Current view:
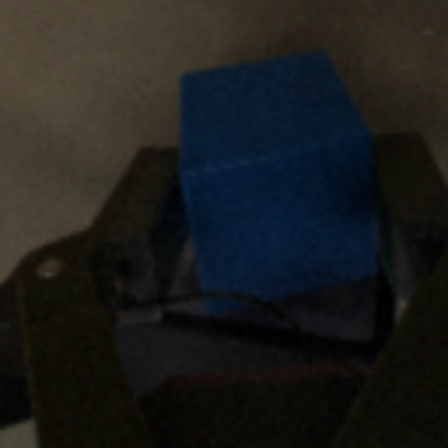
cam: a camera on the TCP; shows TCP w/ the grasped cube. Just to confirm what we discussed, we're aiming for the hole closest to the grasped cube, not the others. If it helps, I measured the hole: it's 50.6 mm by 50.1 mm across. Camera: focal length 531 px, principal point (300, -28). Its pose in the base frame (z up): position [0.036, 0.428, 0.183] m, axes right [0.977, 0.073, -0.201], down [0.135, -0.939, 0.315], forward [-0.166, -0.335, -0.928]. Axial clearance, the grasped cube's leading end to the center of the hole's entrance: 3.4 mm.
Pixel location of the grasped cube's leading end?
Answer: (279, 231)
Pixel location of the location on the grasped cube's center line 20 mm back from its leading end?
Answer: (274, 181)
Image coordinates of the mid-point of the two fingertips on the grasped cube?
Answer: (282, 161)
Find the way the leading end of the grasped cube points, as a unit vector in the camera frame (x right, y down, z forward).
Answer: [0.07, 0.94, 0.34]
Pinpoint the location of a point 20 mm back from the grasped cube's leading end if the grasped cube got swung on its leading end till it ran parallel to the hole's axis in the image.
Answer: (275, 179)
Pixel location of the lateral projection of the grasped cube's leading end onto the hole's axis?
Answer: (281, 226)
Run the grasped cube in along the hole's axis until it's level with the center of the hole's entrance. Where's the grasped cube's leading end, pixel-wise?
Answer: (280, 239)
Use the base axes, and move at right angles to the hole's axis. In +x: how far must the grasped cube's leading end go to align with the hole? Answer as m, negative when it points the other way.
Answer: 0.000
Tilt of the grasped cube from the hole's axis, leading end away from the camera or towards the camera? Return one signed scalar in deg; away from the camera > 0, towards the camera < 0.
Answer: 2
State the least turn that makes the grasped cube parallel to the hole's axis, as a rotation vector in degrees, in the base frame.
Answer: [-2, 0, -1]
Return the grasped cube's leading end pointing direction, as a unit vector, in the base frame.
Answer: [0.14, -0.99, -0.04]
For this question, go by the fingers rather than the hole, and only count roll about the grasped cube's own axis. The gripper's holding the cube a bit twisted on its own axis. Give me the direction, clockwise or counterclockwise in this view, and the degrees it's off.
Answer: Counterclockwise, 10°
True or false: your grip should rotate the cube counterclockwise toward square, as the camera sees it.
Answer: False
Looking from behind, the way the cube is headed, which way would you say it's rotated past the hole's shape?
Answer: Counterclockwise.
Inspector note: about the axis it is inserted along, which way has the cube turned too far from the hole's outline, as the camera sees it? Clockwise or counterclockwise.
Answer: counterclockwise
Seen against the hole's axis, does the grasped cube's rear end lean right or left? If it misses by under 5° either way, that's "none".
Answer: none
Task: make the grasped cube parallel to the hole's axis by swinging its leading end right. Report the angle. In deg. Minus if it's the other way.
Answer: -2
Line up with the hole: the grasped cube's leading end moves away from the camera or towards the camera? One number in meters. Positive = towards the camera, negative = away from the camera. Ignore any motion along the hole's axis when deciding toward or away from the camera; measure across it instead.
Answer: -0.002
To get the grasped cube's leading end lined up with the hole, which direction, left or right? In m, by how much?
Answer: 0.001 m right
